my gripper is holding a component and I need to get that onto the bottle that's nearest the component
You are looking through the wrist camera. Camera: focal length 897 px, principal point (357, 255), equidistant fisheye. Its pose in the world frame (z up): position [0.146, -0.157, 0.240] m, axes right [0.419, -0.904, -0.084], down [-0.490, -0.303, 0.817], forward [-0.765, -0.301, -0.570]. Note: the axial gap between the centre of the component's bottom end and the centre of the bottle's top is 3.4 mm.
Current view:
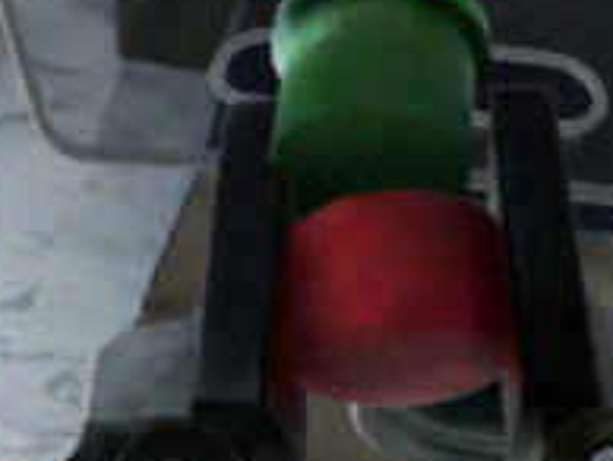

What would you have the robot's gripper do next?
Tilt the component's rear end 6 degrees left and 5 degrees toward the camera, pivoting on its leading end. Shift the component 3.5 mm left and 7.7 mm toward the camera. Then slide it straight on.
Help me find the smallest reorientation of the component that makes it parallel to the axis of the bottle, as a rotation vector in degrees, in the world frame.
[-7, 2, 0]
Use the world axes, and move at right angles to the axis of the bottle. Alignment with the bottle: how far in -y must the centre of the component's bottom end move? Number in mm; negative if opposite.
-6.3
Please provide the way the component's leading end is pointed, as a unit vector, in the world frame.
[0.03, 0.12, -0.99]
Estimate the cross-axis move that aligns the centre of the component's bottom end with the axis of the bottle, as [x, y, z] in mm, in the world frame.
[5.7, 6.3, 0.0]
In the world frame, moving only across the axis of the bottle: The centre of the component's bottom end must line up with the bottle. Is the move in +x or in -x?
+x
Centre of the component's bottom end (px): (395, 250)
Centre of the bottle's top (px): (368, 178)
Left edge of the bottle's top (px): (267, 170)
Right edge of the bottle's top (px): (470, 187)
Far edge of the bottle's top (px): (364, 238)
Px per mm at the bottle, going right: 9.6
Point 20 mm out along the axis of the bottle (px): (351, 346)
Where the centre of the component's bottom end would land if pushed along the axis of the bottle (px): (397, 225)
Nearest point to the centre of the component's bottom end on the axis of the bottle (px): (366, 204)
